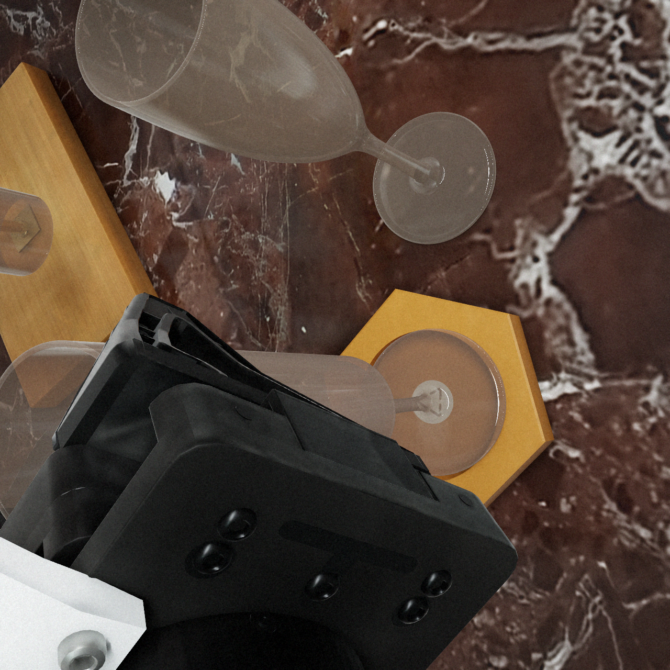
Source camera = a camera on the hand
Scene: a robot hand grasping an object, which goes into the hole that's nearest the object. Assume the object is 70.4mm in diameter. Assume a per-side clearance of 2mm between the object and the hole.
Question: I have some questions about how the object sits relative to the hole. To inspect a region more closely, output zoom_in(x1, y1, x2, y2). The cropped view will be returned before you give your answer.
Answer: zoom_in(240, 170, 640, 570)
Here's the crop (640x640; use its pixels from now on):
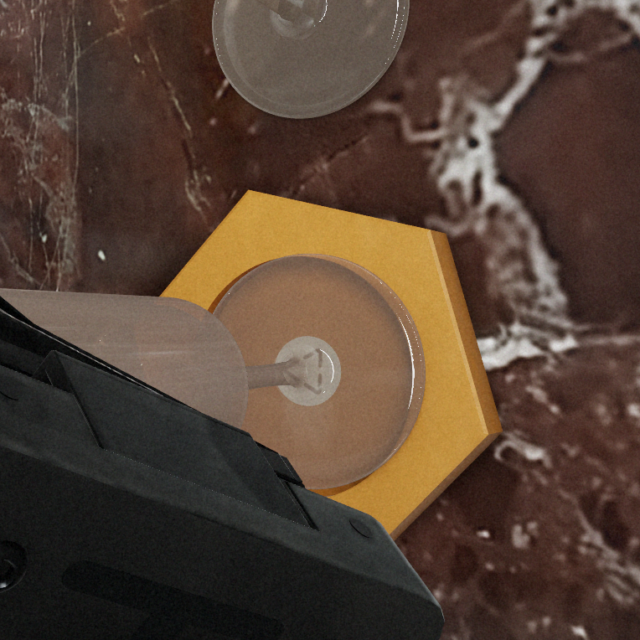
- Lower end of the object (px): [309, 370]
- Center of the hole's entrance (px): [295, 377]
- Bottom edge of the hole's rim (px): [302, 499]
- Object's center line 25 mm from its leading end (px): [281, 374]
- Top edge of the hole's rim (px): [289, 256]
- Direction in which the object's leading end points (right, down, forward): [0.43, 0.04, 0.90]
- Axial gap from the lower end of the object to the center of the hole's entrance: 5 mm
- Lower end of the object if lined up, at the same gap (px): [288, 377]
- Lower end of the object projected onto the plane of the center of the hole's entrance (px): [316, 370]

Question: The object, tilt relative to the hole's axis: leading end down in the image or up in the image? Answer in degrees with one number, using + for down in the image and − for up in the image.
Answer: -1.4

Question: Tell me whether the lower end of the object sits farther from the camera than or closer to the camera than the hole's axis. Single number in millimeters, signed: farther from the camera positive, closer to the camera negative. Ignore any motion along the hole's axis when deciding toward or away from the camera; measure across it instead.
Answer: -7

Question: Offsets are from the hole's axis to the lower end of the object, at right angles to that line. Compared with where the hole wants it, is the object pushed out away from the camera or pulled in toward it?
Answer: Pulled in

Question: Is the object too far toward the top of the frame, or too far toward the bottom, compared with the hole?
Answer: Too far toward the top

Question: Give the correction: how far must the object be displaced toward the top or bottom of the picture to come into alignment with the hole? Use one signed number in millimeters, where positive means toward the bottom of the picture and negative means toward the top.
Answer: +2 mm

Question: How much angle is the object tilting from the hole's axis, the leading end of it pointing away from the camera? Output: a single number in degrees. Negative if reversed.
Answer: 5.3

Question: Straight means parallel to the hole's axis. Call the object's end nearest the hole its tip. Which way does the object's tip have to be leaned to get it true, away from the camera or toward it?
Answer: Toward
